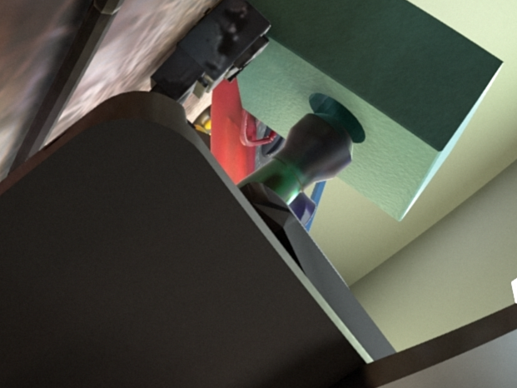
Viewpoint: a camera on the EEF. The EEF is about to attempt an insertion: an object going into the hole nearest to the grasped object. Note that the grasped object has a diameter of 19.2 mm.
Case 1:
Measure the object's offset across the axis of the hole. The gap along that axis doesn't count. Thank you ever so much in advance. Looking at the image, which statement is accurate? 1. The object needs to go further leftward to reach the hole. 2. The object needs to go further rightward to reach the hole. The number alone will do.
1
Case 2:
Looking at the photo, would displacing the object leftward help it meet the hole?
Yes
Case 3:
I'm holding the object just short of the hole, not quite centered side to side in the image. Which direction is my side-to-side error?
Rightward.
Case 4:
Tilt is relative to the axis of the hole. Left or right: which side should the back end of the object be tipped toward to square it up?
Right
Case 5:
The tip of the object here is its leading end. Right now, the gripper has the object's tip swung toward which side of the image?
Right
